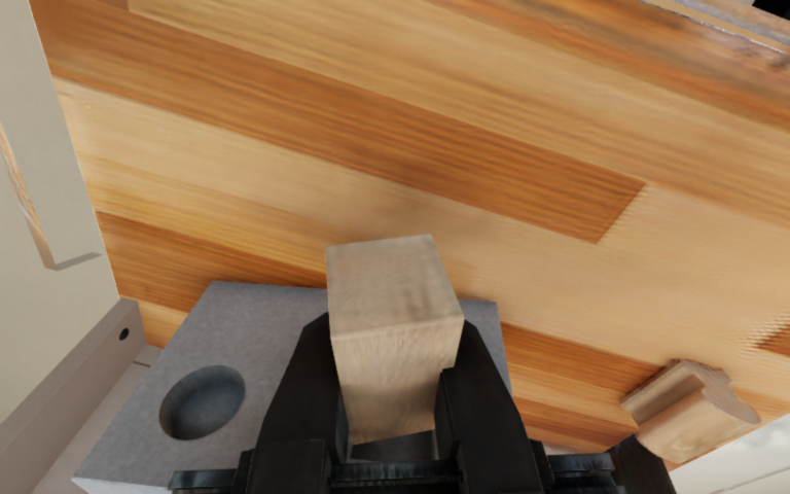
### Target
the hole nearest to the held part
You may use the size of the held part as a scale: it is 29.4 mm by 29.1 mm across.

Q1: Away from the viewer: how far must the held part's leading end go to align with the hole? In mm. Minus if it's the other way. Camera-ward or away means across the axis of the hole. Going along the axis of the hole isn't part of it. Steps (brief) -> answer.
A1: Leading end at (389, 394), hole at (393, 418)
Gap along the axis ≈ 12.5 mm
Pushed straight in, it lands at (389, 412)
Its miss has a component of 5.4 px away from the viewer
Scale that way ≈ 2.62 px/mm
Offset = 5.4 / 2.62 = 2.1 mm
=> -2.1
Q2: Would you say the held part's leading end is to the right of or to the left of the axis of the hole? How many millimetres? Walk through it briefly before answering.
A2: Leading end at (389, 394), hole at (393, 418)
Gap along the axis ≈ 12.5 mm
Pushed straight in, it lands at (389, 412)
Its miss has a component of 4.8 px to the left
Scale that way ≈ 2.68 px/mm
Offset = 4.8 / 2.68 = 1.8 mm
=> 1.8 mm left
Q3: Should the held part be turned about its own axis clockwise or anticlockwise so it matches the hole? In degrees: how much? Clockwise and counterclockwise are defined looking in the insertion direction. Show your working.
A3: Across its leading end, its midline runs from (348, 401) to (429, 387)
Matched to the hole, that would run from (348, 390) to (430, 398)
So it's rolled about 16° anticlockwise
=> 16° clockwise
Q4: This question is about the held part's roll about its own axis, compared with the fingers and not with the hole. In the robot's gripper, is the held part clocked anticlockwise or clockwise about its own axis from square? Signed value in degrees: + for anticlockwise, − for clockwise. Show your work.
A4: Across its leading end, its midline runs from (348, 401) to (429, 387)
Square in the fingers, that would run from (347, 395) to (430, 392)
So it's rolled about 8° anticlockwise
=> 8
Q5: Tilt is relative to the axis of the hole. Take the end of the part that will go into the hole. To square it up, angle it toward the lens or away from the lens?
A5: Toward the lens
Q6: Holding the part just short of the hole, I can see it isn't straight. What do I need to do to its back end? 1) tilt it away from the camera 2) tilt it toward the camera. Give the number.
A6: 1
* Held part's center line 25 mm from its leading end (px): (388, 357)
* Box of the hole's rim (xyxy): [344, 377, 435, 467]
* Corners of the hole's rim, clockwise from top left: (360, 377), (435, 384), (434, 467), (344, 458)
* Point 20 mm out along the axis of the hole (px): (394, 388)
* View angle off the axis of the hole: 27°
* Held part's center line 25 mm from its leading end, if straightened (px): (389, 350)
